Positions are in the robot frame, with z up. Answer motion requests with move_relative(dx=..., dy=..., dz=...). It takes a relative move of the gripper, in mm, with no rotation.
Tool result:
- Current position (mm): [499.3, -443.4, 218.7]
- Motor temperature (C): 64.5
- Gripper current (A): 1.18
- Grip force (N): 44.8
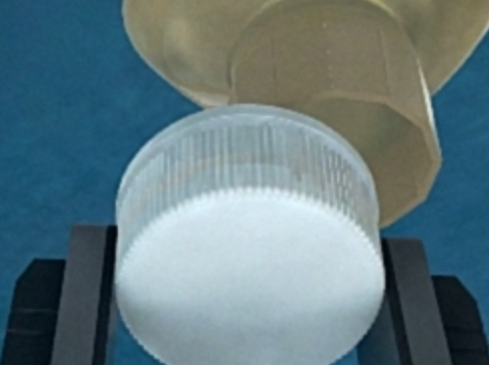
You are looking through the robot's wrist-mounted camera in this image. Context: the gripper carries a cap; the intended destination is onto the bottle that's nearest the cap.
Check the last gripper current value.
1.18 A

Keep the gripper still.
move_relative(dx=0.0, dy=0.0, dz=0.0)
